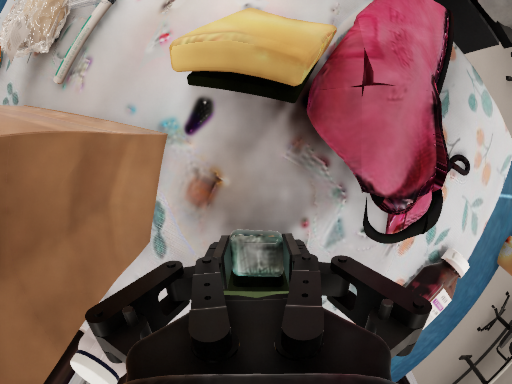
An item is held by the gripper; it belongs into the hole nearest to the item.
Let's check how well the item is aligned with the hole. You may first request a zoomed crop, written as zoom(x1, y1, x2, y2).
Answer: zoom(200, 210, 310, 320)
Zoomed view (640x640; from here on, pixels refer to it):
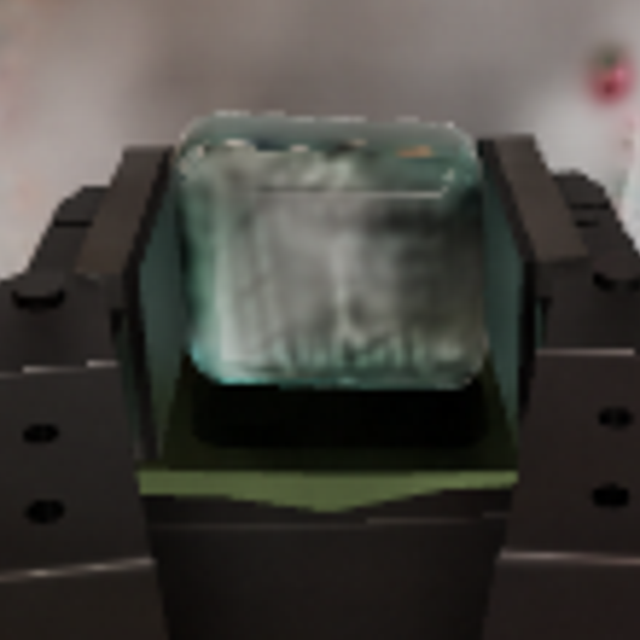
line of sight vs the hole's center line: 53.2°
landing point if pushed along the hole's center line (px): (335, 405)
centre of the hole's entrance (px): (338, 406)
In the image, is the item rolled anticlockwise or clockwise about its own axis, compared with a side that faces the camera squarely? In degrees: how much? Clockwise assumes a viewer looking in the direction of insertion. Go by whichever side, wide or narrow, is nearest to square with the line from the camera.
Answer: clockwise, 0.2°
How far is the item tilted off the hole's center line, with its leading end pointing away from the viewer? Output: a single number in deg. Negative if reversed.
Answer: -5.4
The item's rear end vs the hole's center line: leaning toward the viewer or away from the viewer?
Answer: away
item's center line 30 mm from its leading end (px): (343, 142)
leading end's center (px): (336, 367)
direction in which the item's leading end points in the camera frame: [-0.02, 0.99, 0.15]
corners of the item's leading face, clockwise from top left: (210, 336), (465, 344), (473, 397), (197, 388)
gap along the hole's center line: 6 mm
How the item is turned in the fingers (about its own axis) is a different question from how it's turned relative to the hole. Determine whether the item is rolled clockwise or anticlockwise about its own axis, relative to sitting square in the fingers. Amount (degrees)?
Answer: clockwise, 1.4°
